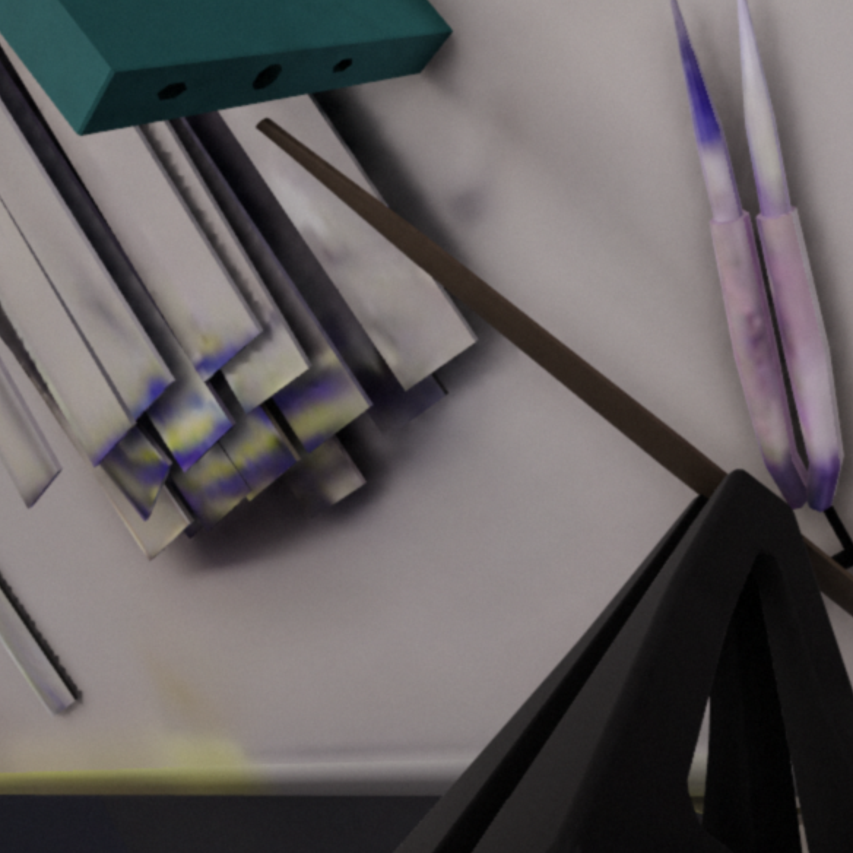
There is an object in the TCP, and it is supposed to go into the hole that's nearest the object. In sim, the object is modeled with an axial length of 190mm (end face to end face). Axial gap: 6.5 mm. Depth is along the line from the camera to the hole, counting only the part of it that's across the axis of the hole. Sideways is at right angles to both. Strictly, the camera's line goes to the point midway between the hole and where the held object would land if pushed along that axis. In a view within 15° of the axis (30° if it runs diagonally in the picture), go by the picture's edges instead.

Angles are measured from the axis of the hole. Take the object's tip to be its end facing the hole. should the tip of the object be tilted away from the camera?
yes

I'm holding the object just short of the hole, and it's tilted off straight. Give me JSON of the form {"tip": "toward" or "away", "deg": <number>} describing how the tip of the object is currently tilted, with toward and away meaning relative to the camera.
{"tip": "toward", "deg": 4}

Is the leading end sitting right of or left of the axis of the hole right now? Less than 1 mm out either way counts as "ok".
left

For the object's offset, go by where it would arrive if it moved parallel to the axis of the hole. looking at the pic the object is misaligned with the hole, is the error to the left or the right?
to the left

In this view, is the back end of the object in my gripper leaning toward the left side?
No

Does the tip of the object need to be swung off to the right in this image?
Yes.
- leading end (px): (262, 122)
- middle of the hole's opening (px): (267, 76)
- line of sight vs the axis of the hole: 63°
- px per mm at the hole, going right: 6.2
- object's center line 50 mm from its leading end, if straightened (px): (436, 343)
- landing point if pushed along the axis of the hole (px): (240, 95)
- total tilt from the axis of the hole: 13°
